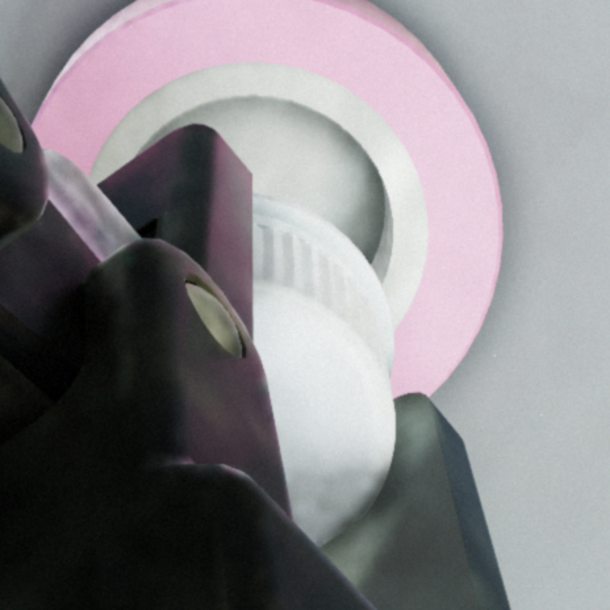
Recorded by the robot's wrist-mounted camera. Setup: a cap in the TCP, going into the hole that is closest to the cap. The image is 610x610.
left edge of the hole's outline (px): (113, 231)
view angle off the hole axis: 16°
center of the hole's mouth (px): (252, 231)
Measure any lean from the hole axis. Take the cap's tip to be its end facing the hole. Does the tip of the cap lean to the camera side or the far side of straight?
It leans to the camera side, by 7°.
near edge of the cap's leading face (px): (228, 188)
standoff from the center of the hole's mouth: 3.24 cm
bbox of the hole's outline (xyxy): [114, 95, 392, 364]
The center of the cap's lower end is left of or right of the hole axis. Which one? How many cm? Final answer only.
0.22 cm left
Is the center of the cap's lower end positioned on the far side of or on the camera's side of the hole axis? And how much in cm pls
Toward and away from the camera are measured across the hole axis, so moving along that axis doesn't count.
0.02 cm to the far side
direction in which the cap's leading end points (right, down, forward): [0.11, -0.26, 0.96]
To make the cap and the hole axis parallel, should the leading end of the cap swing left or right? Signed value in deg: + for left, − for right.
1
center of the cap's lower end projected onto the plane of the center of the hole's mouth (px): (231, 233)
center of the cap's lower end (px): (231, 336)
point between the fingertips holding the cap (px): (232, 349)
